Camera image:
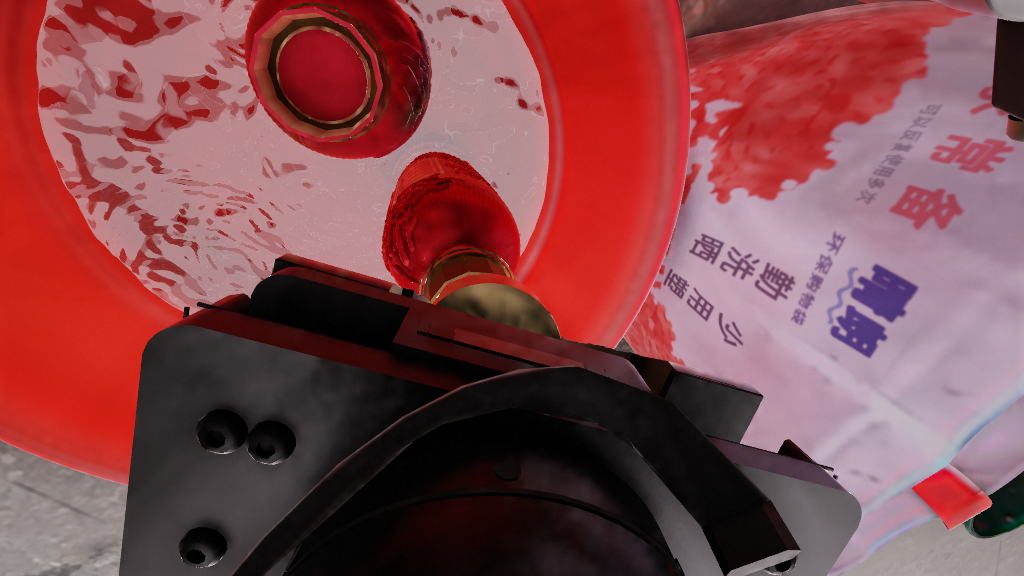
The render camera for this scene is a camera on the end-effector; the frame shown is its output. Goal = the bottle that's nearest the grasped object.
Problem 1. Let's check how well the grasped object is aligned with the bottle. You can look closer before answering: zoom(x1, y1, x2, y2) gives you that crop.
zoom(360, 180, 660, 480)
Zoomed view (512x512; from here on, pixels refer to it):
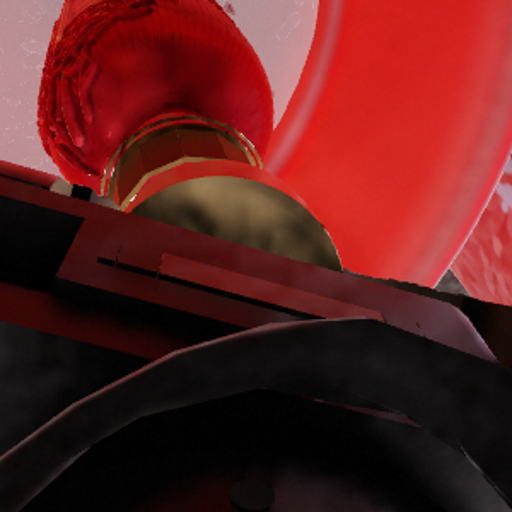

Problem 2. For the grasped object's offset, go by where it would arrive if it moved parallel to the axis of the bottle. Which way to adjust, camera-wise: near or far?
Far.

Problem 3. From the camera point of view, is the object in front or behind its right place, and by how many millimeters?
In front, 11 mm

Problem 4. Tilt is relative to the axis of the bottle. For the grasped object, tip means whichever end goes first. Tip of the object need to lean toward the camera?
Yes

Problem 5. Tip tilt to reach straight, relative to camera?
19° toward the camera.

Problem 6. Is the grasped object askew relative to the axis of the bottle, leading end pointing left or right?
Right
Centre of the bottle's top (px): (195, 226)
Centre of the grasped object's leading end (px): (217, 266)
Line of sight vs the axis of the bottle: 32°
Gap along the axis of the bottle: 35 mm
